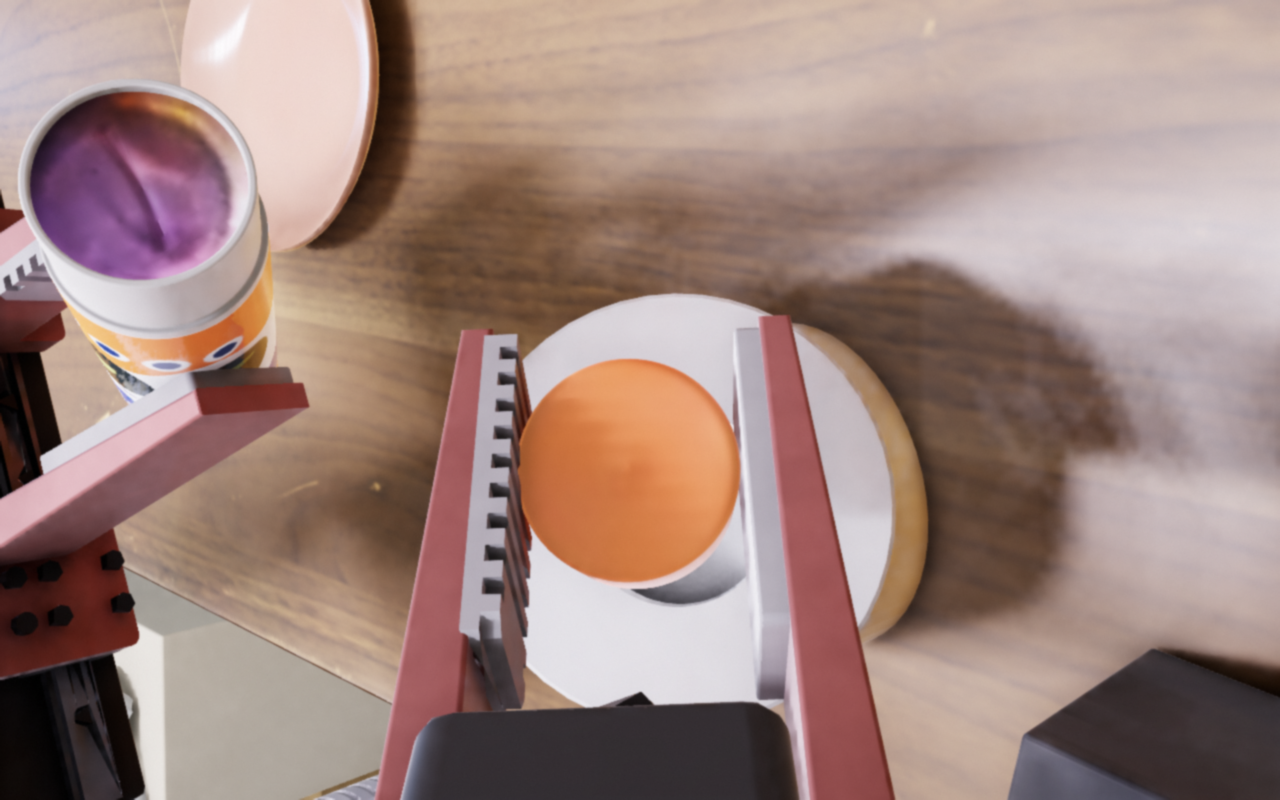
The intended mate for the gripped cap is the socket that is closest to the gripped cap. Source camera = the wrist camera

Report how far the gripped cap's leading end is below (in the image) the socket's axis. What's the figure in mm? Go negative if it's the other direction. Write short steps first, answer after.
Leading end at (636, 488), socket at (676, 506)
Gap along the axis ≈ 27.3 mm
Pushed straight in, it lands at (648, 498)
Its miss has a component of 7.5 px toward the top of the picture
Scale that way ≈ 6.32 px/mm
Offset = 7.5 / 6.32 = 1.2 mm
Answer: -1.2
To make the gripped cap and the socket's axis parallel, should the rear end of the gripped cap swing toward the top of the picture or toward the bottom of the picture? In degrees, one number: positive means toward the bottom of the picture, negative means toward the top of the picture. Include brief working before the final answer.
Leading end at (636, 488)
20 mm back along its center line: (629, 472)
If it were straight, that would be at (624, 478)
The difference has a component of 6.2 px toward the top of the picture
At about 8.26 px/mm, that's 6.2 / 8.26 = 0.8 mm
Its rear end leans asin(0.8 / 20) = 2° that way, so its leading end points toward the bottom of the picture
Answer: 2
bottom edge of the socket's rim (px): (676, 607)
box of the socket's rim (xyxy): [577, 407, 776, 607]
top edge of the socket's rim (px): (675, 407)
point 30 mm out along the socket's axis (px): (668, 495)
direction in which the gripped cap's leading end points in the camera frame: [0.04, 0.17, 0.98]
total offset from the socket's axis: 4.6 mm
